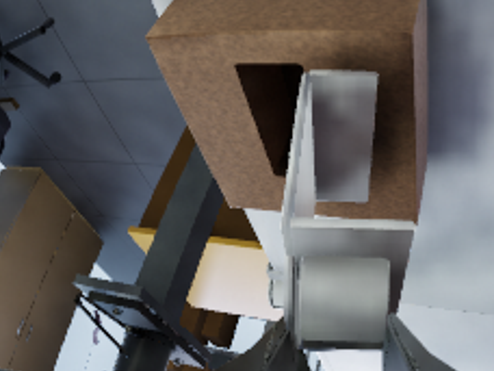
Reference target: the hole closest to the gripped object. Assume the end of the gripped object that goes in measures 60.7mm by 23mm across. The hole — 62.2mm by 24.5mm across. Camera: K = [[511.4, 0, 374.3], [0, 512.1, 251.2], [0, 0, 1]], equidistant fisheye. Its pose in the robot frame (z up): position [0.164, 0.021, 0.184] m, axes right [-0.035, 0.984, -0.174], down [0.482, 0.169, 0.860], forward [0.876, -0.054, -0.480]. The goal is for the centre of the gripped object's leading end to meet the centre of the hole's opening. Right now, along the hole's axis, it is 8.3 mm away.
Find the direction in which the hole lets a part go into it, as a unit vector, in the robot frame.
[0.00, 0.00, -1.00]
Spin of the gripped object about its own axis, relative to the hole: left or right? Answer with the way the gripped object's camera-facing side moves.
right
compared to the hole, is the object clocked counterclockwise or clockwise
clockwise
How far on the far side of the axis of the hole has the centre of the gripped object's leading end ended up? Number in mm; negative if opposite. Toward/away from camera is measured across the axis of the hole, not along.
-12.4
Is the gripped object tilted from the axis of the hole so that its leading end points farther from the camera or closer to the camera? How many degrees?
8° farther
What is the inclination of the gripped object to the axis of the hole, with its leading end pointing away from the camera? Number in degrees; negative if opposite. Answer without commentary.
8
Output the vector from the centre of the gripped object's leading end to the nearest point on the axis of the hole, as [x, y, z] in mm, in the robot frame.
[6.6, -22.2, 0.0]
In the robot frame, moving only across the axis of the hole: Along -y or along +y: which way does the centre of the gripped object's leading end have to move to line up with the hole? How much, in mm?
22.2 mm -y
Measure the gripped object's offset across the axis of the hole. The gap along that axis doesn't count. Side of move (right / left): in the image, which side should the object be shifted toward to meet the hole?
Left
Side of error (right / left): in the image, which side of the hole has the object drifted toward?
Right
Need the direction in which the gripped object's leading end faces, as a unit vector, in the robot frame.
[0.09, -0.18, -0.98]
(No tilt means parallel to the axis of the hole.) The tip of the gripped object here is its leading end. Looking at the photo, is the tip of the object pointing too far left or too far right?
It's pointing too far left.
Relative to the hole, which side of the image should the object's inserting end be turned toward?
Right
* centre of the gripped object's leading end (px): [339, 140]
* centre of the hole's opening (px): [286, 127]
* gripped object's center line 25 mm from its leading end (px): [336, 195]
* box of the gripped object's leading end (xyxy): [302, 68, 378, 197]
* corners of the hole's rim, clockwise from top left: [233, 63], [302, 63], [330, 180], [274, 176]
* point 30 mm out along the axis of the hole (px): [262, 191]
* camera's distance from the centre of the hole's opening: 19.3 cm
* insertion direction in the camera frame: [0.17, -0.86, 0.48]
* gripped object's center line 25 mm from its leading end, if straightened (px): [322, 198]
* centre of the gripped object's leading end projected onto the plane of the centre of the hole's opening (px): [344, 123]
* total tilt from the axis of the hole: 11°
